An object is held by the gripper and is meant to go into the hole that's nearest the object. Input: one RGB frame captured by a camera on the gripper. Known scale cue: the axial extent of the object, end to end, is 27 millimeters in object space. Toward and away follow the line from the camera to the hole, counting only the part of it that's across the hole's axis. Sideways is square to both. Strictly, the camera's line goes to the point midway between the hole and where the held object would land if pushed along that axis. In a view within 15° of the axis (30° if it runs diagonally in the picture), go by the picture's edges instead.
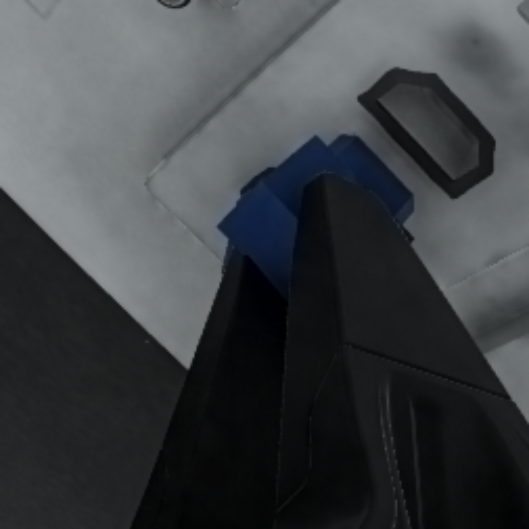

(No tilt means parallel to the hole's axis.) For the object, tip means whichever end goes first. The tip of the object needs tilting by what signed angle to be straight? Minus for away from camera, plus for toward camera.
+8°

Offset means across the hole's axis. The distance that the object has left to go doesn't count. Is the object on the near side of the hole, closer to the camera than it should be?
No

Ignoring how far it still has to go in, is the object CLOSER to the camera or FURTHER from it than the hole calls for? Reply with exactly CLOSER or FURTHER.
FURTHER

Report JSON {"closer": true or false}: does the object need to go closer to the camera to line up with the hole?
{"closer": true}

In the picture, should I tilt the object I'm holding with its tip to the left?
Yes

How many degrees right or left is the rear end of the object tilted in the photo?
6° left.

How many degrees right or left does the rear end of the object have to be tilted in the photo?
6° right.

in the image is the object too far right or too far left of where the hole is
too far left
